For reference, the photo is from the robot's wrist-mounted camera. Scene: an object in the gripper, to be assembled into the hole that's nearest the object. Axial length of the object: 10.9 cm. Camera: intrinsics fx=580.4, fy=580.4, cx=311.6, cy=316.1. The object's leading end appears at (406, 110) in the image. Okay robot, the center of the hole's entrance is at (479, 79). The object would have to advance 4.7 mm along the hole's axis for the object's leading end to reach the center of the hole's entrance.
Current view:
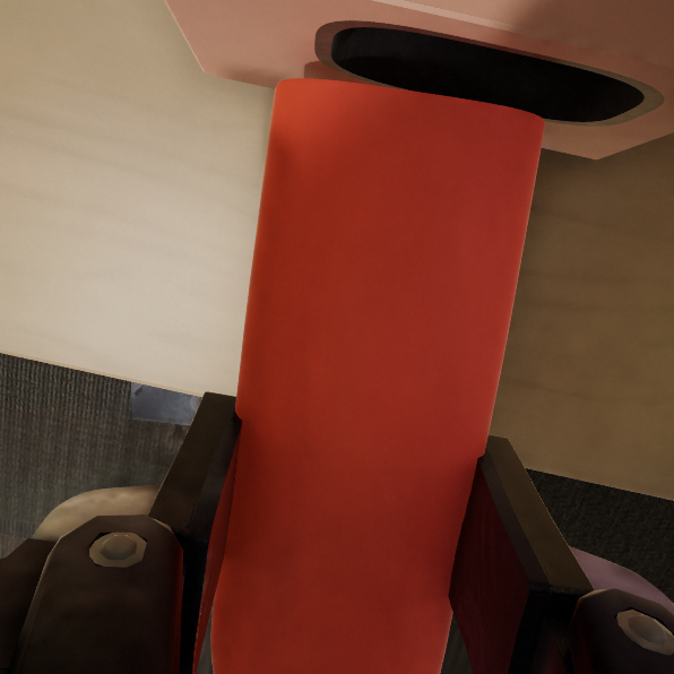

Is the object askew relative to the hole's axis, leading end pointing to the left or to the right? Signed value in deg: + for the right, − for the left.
-4
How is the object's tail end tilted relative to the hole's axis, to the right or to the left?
Right
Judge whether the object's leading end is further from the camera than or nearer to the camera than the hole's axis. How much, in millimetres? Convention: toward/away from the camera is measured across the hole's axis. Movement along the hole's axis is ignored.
4.2 mm further
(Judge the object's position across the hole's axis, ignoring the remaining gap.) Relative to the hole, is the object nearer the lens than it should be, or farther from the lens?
Farther
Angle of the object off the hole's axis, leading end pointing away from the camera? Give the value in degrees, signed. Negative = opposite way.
-1
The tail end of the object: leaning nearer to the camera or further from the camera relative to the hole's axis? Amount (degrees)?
1° further
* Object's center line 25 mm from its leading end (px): (381, 271)
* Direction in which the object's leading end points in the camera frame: [0.14, -0.99, -0.09]
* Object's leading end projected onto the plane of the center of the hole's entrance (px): (413, 79)
